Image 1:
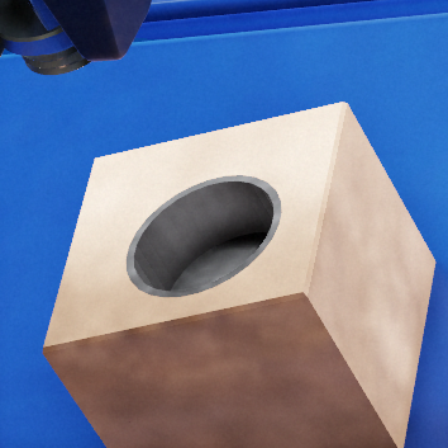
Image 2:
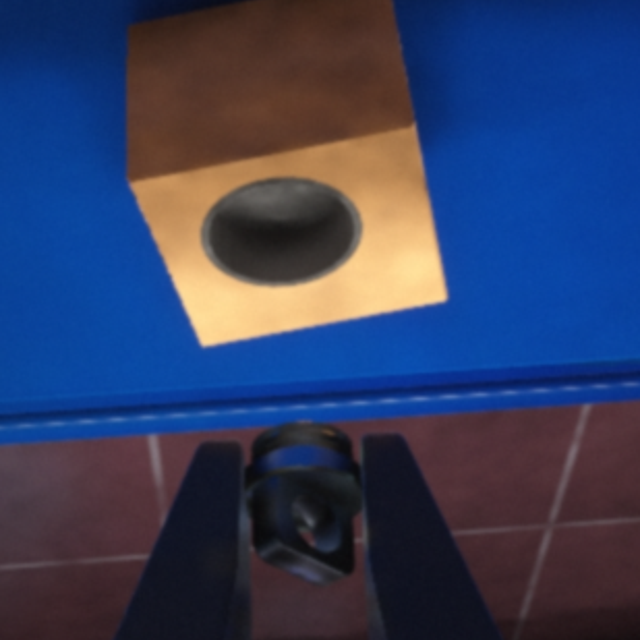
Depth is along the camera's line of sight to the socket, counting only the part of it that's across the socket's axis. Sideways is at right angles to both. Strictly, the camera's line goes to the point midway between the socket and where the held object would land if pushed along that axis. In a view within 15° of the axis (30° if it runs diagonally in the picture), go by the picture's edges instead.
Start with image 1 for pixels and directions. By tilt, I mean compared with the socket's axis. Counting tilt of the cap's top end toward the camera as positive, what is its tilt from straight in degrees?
2°

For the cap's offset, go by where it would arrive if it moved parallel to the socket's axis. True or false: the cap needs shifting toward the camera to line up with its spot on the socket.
False

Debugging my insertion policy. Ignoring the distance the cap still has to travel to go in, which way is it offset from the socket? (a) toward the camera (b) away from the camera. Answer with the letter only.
a

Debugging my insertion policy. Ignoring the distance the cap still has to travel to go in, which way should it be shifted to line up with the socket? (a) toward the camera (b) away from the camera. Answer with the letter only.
b

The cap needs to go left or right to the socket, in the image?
Right

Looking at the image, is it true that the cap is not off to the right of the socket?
Yes

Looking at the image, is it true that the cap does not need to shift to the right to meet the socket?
No

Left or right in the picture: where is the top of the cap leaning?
Right

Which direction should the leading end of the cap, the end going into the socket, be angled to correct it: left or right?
right
